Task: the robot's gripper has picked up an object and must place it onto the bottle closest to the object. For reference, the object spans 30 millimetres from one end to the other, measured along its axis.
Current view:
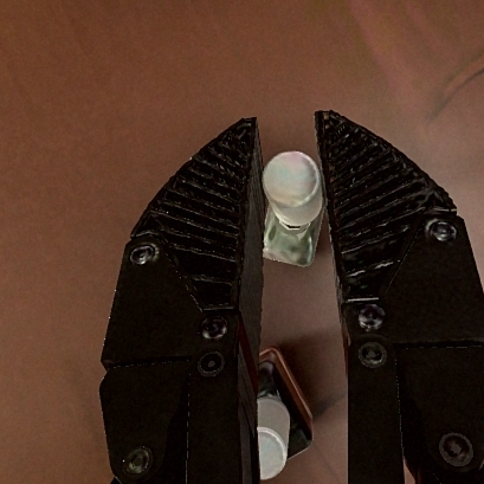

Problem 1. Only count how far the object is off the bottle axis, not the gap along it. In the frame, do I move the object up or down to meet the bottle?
down
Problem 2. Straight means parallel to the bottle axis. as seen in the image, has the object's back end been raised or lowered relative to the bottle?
it's been raised.
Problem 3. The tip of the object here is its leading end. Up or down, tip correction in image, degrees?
Up 10°
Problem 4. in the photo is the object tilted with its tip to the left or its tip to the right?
right
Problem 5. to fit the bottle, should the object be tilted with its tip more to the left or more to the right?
left
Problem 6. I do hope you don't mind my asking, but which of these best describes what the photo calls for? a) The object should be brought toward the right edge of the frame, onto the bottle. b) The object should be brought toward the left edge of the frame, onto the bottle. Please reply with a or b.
b
